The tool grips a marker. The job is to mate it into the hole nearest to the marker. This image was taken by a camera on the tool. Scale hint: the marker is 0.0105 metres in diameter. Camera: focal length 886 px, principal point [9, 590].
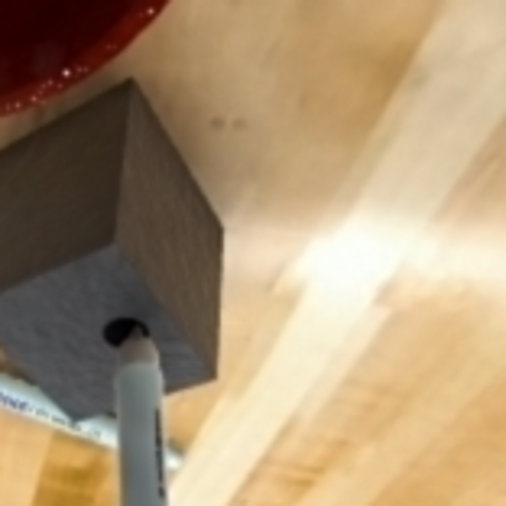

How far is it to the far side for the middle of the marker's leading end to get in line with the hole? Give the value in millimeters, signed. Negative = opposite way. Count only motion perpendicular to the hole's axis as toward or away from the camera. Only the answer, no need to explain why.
4.5

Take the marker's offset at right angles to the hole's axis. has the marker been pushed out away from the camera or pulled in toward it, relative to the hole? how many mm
pulled in toward the camera, 4.5 mm

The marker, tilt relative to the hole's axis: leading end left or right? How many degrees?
6° left

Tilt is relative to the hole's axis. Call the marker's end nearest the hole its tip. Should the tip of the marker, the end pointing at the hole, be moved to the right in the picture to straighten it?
Yes

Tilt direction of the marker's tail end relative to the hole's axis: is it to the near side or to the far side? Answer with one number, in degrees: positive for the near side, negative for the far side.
0

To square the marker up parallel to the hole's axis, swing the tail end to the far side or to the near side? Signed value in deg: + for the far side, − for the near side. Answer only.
0
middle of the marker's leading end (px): [136, 325]
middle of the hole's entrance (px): [125, 333]
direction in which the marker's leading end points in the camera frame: [0.03, -0.91, 0.42]
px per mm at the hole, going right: 4.2
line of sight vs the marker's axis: 49°
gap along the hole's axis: 1.4 mm
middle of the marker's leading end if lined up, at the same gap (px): [125, 338]
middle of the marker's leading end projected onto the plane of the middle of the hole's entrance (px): [136, 321]
